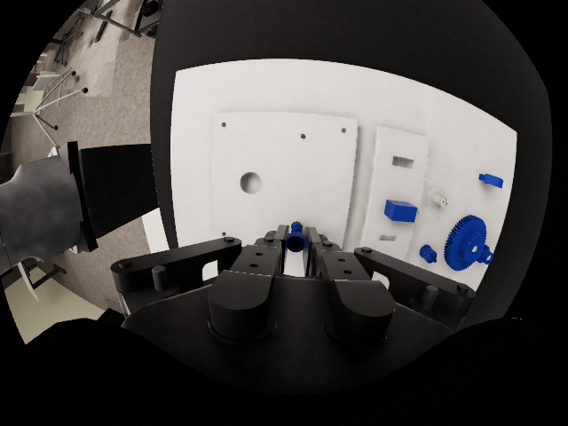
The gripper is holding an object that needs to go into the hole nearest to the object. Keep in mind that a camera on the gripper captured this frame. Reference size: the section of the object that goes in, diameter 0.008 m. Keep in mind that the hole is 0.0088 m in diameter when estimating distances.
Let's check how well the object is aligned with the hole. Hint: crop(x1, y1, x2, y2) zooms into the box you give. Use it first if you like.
crop(250, 180, 350, 280)
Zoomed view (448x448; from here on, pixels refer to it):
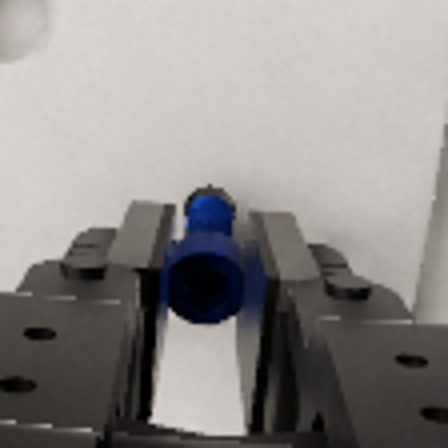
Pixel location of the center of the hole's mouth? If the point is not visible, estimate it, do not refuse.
(209, 210)
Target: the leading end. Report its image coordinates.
(209, 214)
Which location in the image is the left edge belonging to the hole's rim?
(184, 208)
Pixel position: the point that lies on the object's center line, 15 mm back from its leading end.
(207, 251)
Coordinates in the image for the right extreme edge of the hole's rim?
(235, 212)
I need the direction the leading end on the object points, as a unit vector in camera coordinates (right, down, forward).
[0.08, -0.33, 0.94]
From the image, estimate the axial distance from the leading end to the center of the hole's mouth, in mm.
0.8
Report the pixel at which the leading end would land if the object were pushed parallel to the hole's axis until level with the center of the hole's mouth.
(210, 212)
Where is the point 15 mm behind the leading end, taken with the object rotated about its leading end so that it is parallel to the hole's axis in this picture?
(206, 249)
